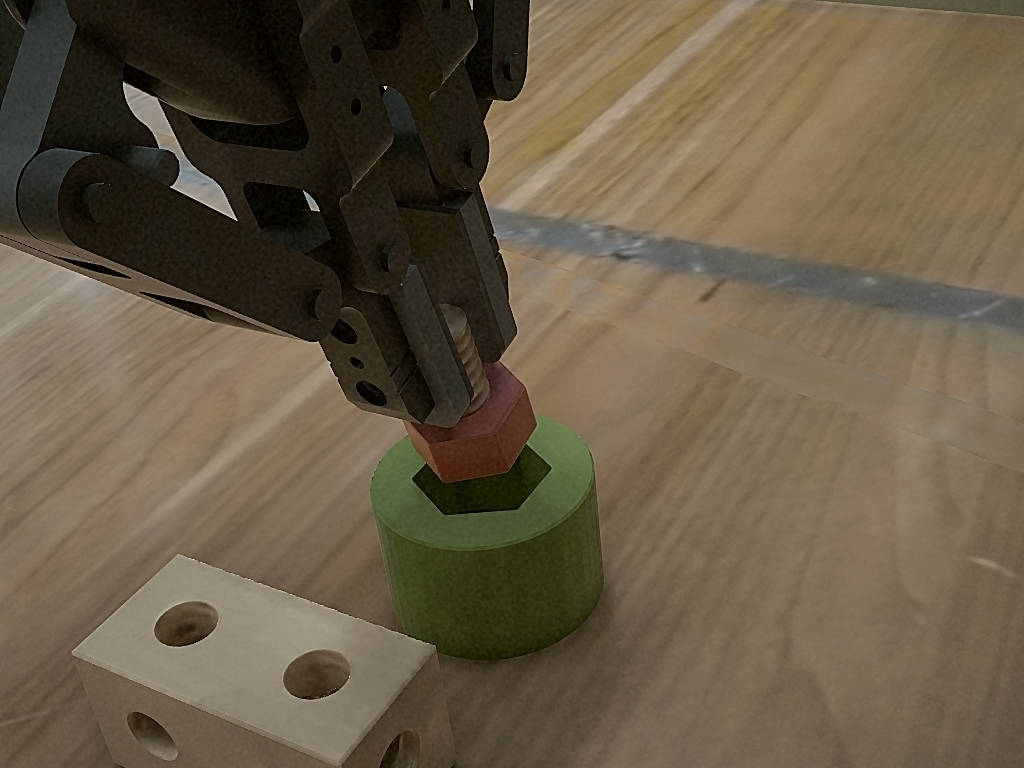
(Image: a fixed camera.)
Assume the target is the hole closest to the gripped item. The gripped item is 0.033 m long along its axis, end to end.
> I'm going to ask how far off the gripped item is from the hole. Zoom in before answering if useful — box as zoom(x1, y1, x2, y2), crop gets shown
zoom(340, 330, 600, 590)
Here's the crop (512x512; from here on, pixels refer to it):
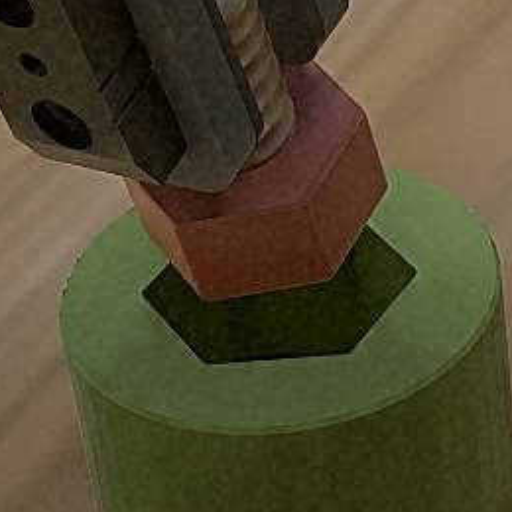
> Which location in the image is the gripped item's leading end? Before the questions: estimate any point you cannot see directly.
[267, 212]
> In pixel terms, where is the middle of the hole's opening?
[278, 282]
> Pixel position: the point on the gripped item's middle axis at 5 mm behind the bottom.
[255, 179]
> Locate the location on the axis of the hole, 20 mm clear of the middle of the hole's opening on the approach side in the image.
[255, 124]
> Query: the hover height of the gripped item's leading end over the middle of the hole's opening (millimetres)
6.2 mm
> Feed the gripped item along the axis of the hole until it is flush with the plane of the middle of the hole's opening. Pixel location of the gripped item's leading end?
[274, 260]
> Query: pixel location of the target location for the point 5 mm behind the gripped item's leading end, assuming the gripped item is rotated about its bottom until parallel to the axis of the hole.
[261, 173]
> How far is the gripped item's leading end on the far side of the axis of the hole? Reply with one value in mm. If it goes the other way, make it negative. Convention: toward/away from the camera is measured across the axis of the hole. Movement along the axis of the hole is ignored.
4.0
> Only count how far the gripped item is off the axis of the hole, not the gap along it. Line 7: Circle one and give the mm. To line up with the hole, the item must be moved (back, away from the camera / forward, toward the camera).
Forward, toward the camera, 4.0 mm
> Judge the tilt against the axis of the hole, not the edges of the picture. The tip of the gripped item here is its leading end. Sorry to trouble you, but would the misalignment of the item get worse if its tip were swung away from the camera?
Yes
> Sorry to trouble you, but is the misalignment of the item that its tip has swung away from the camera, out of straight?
Yes
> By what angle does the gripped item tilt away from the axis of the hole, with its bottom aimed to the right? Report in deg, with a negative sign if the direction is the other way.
8.2
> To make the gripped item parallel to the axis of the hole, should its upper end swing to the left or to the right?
right
